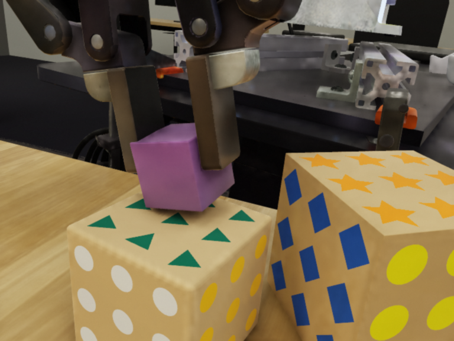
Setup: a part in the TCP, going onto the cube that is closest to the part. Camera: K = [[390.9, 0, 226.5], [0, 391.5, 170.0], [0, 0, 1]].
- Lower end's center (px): (191, 195)
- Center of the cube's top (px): (176, 219)
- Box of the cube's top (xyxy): [64, 178, 273, 287]
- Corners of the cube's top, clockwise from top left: (64, 224), (166, 178), (273, 215), (191, 287)
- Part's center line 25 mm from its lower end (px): (178, 132)
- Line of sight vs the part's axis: 69 deg
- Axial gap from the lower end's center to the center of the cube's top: 5.3 mm
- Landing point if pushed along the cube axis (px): (191, 207)
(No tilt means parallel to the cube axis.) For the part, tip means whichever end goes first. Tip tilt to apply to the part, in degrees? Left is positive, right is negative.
+14°
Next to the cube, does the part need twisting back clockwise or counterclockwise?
clockwise
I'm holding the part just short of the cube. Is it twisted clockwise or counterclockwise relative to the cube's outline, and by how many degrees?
Counterclockwise, 4 degrees.
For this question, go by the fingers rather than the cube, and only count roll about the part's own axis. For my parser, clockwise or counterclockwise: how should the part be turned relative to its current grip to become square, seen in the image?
counterclockwise
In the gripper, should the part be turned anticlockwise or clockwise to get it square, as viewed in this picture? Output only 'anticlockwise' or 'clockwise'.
anticlockwise
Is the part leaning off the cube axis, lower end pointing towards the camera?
Yes
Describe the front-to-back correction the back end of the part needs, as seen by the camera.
Leaning toward the camera
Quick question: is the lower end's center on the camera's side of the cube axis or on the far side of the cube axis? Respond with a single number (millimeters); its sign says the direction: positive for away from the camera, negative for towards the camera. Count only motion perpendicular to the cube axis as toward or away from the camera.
+9.8
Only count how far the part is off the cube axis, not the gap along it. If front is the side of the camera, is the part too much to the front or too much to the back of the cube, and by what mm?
Too much to the back, 9.8 mm.
